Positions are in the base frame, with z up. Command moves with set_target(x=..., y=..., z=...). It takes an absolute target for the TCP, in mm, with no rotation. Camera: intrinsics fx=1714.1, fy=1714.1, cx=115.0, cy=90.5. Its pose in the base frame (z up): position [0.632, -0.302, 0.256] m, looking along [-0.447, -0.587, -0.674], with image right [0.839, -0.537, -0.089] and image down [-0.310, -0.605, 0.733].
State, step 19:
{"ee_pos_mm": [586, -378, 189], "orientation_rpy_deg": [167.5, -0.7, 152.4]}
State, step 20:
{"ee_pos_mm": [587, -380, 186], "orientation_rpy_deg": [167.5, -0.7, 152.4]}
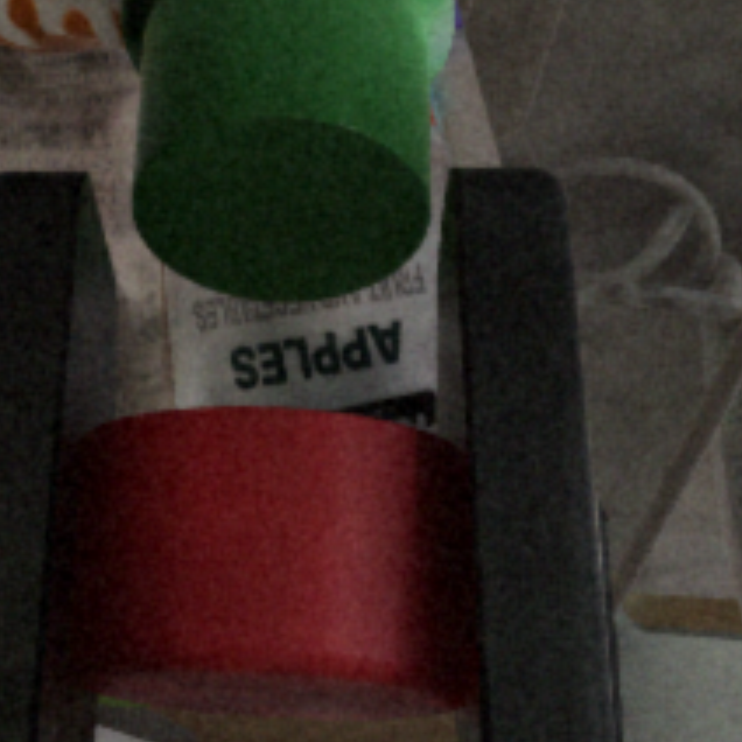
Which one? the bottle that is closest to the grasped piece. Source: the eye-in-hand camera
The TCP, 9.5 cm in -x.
set_target(x=492, y=-380, z=186)
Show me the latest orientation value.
[167.5, -0.7, 152.4]
